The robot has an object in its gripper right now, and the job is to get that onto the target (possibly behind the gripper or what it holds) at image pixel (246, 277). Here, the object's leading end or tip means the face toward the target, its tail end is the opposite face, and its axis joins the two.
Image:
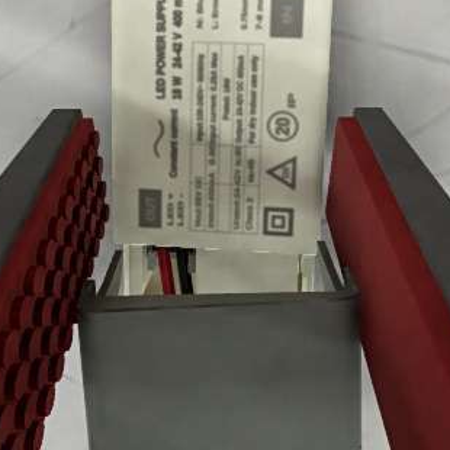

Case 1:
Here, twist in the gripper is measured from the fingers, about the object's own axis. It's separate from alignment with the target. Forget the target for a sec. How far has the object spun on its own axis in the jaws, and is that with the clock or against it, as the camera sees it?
2.4 degrees against the clock
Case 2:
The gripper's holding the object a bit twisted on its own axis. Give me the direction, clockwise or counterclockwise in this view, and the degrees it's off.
Counterclockwise, 2.4°
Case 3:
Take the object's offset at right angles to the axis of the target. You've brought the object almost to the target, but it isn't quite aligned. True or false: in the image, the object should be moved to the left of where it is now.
False
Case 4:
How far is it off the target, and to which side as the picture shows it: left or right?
4 mm to the left
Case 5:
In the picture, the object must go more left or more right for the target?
More right
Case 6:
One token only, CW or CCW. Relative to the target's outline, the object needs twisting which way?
CW
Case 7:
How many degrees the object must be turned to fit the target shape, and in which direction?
3.0° clockwise
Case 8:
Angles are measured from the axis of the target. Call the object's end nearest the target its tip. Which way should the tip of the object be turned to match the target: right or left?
Right
